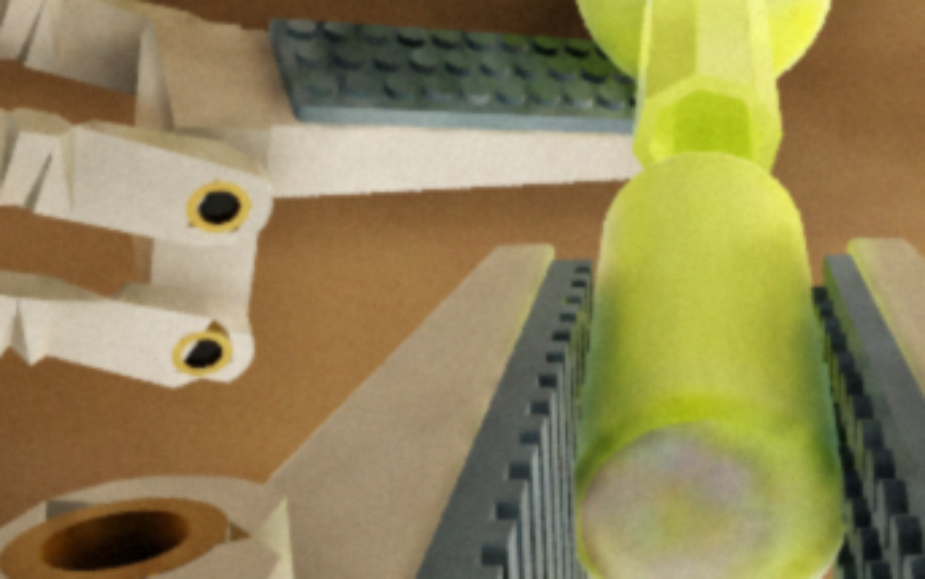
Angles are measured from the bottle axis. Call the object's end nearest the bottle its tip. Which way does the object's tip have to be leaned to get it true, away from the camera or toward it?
Toward

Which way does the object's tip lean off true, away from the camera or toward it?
Away

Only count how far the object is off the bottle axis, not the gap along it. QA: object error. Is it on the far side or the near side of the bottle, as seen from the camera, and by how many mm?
Far side, 5.8 mm
